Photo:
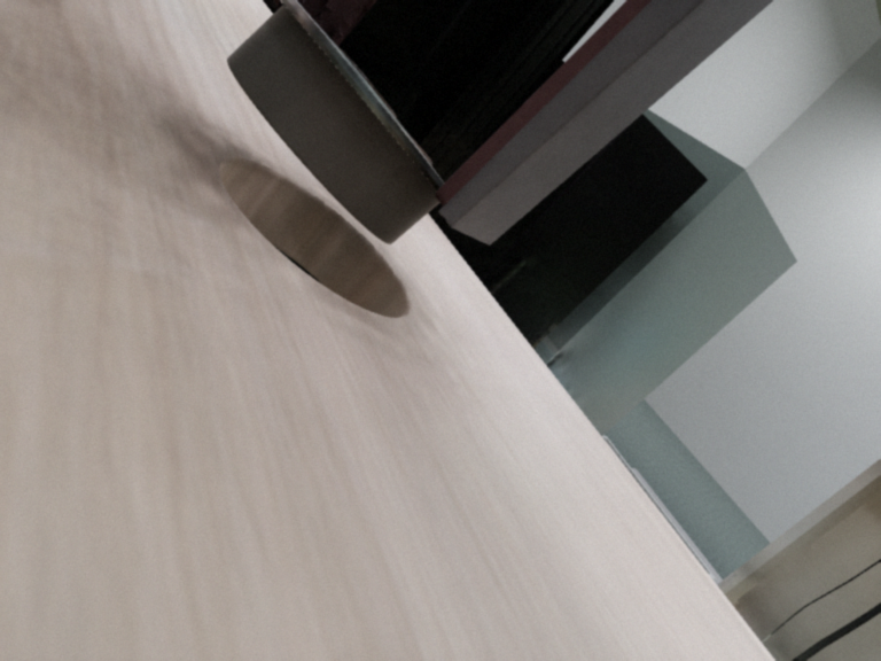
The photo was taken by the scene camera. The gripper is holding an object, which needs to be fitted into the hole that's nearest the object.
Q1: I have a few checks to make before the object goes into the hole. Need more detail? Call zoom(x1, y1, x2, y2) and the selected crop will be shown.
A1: zoom(30, 0, 580, 550)
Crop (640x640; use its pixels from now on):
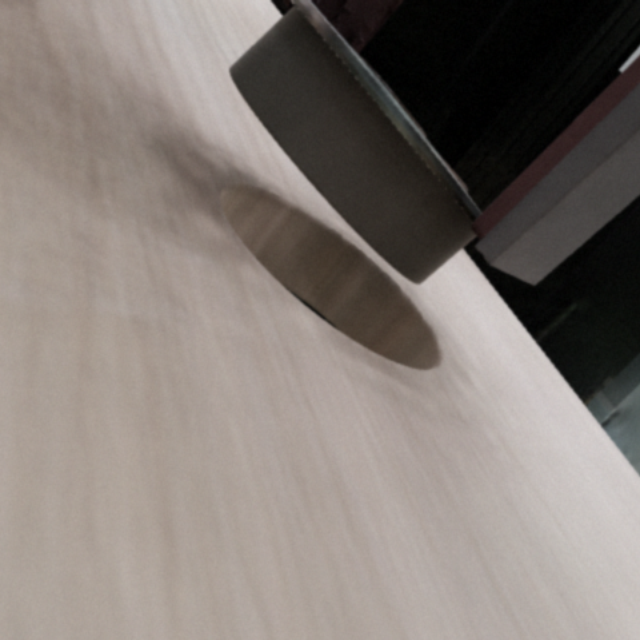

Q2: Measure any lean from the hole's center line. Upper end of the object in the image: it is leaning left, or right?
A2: right

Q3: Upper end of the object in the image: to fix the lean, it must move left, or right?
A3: left

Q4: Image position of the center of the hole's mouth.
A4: [341, 275]

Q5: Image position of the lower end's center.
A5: [331, 182]

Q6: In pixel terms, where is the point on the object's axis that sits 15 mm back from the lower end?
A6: [402, 117]

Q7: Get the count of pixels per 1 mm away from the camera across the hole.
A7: 1.7

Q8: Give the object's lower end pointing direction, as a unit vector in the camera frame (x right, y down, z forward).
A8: [-0.77, 0.63, 0.13]

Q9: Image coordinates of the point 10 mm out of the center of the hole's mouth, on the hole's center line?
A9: [377, 230]

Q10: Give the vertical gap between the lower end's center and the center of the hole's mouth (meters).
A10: 0.0116 m

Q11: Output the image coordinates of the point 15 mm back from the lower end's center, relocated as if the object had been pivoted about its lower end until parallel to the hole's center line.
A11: [391, 105]

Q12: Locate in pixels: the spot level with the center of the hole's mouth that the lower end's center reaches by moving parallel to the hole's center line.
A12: [288, 237]

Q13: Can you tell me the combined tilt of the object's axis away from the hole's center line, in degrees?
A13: 11°
